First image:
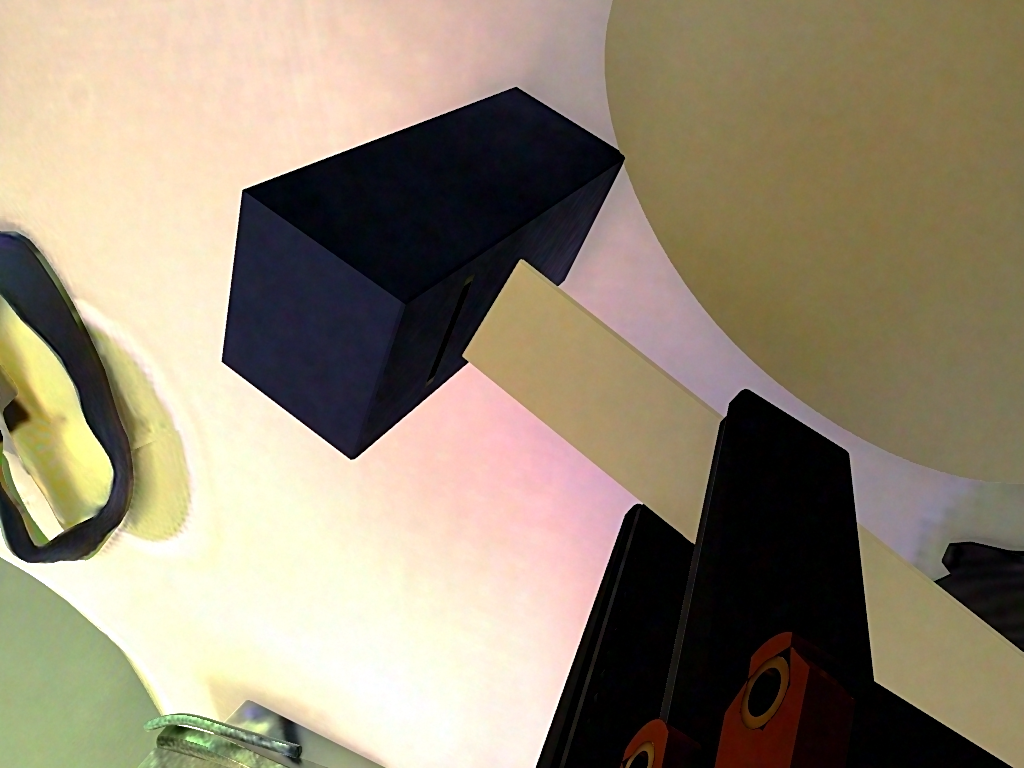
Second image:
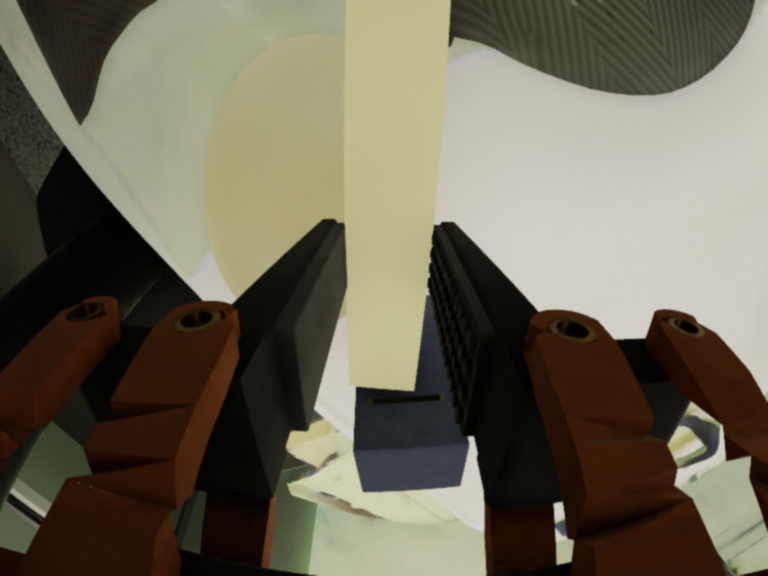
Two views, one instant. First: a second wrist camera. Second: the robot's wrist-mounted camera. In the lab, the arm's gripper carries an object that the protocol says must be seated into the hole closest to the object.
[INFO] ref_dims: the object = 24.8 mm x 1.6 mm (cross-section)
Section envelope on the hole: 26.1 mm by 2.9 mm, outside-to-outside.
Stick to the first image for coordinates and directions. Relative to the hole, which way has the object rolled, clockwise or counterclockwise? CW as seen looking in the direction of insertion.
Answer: clockwise
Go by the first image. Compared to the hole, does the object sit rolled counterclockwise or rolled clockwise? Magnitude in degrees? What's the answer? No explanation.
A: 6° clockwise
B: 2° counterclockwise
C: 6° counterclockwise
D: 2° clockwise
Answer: A
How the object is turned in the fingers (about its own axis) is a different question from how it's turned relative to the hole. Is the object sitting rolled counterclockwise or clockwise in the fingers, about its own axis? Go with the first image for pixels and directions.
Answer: clockwise
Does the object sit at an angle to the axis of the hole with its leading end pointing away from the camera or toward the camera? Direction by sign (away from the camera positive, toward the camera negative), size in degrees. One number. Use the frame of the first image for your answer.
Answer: -3
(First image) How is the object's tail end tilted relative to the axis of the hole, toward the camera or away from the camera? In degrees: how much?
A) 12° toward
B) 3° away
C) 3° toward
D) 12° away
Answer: B
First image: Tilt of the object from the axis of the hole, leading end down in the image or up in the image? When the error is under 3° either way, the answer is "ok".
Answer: up
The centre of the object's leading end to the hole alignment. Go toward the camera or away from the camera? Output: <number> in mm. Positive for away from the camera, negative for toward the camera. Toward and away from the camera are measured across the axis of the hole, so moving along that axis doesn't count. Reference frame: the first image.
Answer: 4
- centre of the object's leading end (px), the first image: (490, 309)
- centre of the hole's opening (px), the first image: (448, 333)
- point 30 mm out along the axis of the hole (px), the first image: (573, 421)
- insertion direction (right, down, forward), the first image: [-0.81, -0.57, 0.17]
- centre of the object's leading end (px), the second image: (381, 387)
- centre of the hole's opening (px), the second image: (406, 399)
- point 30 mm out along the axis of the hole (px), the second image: (404, 342)
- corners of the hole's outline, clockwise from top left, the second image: (372, 398), (439, 394), (440, 400), (372, 404)
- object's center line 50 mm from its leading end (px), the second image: (386, 275)
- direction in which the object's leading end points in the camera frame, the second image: [-0.03, 0.84, 0.54]
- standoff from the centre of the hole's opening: 5 mm
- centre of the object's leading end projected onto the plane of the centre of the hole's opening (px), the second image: (382, 396)
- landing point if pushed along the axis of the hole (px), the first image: (468, 294)
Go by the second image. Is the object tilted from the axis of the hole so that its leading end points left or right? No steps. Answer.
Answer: left
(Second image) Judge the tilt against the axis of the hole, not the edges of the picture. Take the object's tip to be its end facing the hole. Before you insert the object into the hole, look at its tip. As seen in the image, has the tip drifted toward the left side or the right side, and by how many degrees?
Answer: The left side, 5 degrees
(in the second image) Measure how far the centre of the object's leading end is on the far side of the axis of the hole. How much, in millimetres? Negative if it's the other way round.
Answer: 2
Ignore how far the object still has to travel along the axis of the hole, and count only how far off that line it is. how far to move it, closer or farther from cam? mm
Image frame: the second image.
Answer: closer, 2 mm
